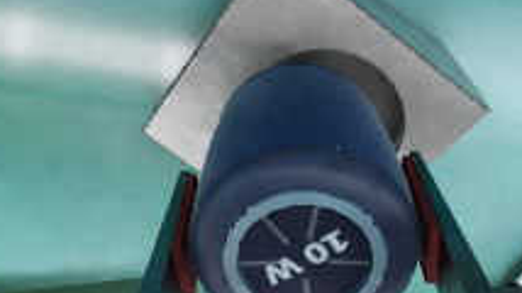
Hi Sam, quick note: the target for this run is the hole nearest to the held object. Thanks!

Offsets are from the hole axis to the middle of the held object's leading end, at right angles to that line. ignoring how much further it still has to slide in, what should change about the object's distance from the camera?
make it closer

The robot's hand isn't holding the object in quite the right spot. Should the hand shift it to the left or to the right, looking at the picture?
It should shift it to the right.

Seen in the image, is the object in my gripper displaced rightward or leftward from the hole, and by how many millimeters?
Leftward, 11.0 mm

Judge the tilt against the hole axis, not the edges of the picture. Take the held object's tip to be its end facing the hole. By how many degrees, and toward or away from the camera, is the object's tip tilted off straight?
2 degrees, away from the camera.

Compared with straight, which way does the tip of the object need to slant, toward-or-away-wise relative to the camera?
Toward the camera

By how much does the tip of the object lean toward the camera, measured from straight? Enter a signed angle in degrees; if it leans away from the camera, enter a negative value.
-2°

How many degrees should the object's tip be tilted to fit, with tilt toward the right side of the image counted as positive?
8°

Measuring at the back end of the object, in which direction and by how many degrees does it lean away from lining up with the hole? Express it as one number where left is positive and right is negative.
-8°

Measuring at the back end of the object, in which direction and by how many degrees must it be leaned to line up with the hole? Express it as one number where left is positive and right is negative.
+8°
